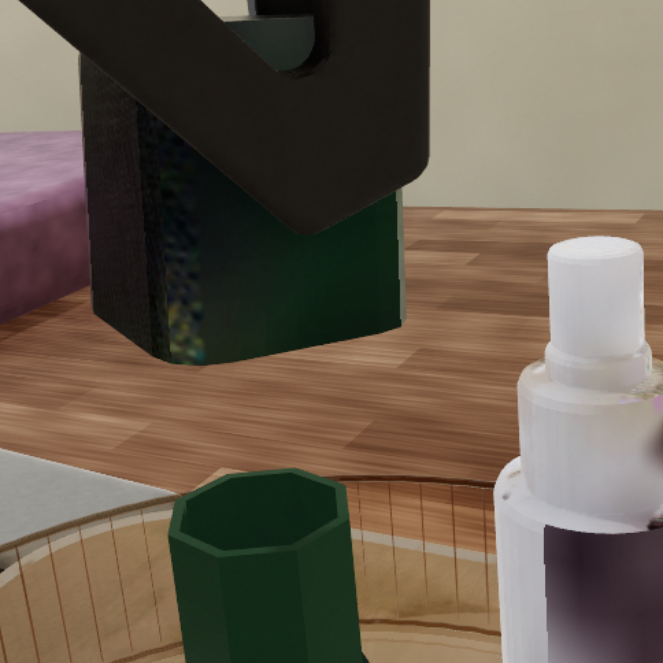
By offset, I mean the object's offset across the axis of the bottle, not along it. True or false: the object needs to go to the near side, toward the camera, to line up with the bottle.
False
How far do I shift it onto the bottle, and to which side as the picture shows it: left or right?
0.8 mm to the left
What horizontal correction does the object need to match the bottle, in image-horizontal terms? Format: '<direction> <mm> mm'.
left 0.8 mm
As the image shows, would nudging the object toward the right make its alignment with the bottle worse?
Yes
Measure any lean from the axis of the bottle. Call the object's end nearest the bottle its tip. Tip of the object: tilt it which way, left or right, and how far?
4° to the right
